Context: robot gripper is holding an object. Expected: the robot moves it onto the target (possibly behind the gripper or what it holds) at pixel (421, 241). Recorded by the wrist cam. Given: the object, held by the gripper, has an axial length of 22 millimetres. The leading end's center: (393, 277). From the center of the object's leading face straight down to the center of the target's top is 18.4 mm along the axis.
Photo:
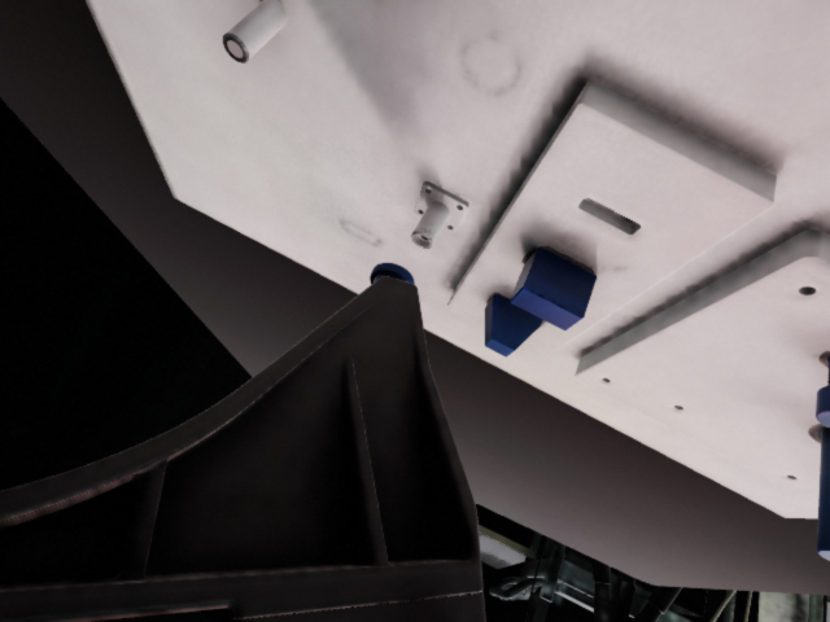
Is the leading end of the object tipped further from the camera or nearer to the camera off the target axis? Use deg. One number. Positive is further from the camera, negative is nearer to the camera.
10
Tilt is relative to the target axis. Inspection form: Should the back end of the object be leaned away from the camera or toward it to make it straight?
The back end should be leaned 10° away from the camera.
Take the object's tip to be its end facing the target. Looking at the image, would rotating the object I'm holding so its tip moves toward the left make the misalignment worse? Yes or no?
Yes
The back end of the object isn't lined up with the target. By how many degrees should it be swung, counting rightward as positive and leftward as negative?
-7°
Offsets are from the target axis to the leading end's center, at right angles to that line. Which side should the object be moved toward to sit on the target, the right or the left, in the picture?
right
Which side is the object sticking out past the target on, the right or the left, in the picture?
left
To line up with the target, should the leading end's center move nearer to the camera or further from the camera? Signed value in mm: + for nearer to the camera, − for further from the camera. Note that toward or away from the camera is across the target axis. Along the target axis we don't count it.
-1.2
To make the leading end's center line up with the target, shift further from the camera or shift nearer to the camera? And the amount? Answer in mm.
1.2 mm further
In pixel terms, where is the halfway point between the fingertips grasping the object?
(385, 292)
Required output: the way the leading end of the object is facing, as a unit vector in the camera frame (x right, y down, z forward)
[0.26, -0.77, 0.58]
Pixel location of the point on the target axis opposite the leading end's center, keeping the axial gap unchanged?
(398, 282)
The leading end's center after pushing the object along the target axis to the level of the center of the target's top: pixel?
(417, 236)
